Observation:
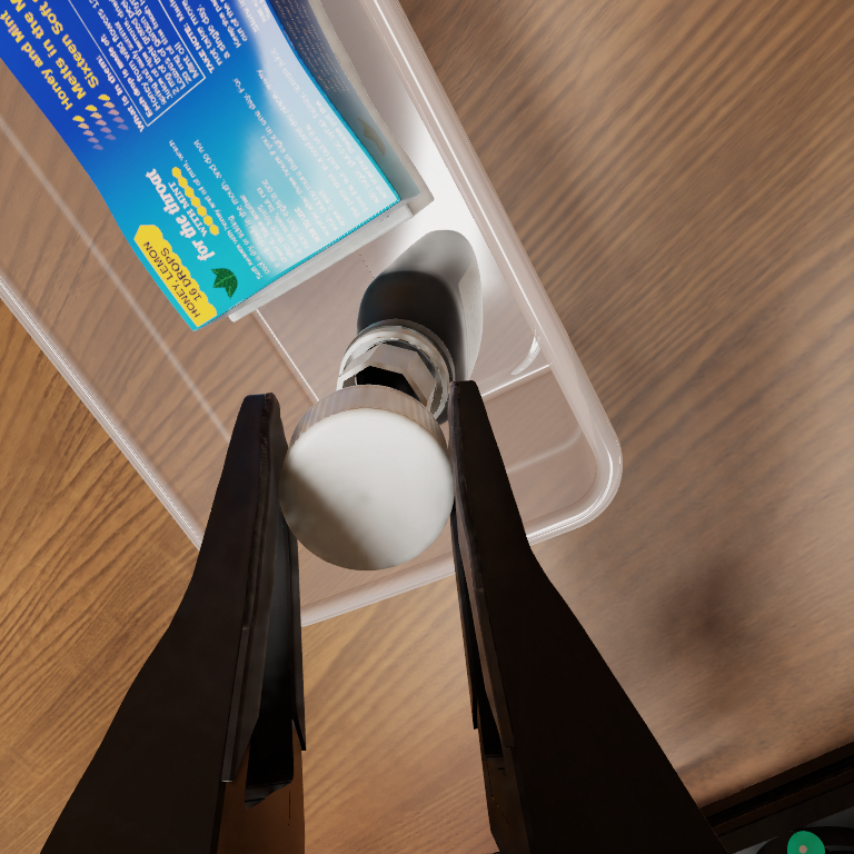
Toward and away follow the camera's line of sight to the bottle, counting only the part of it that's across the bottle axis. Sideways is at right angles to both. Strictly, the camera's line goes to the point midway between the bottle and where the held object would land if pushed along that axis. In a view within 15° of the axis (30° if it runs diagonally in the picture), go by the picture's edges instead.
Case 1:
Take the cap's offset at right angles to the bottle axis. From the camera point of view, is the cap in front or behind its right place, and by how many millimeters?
In front, 10 mm
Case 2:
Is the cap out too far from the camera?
No
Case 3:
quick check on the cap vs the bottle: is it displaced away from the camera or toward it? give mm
toward the camera, 10 mm
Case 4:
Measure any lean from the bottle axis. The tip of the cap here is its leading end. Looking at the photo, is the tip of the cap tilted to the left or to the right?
To the left.
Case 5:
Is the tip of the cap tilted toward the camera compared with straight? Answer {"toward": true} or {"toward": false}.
{"toward": false}
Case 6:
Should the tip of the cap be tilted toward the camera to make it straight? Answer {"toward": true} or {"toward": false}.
{"toward": true}
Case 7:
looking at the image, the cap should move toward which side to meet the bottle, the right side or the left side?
the left side
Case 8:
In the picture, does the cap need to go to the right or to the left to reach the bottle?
It needs to go to the left.
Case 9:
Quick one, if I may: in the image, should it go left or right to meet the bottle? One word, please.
left
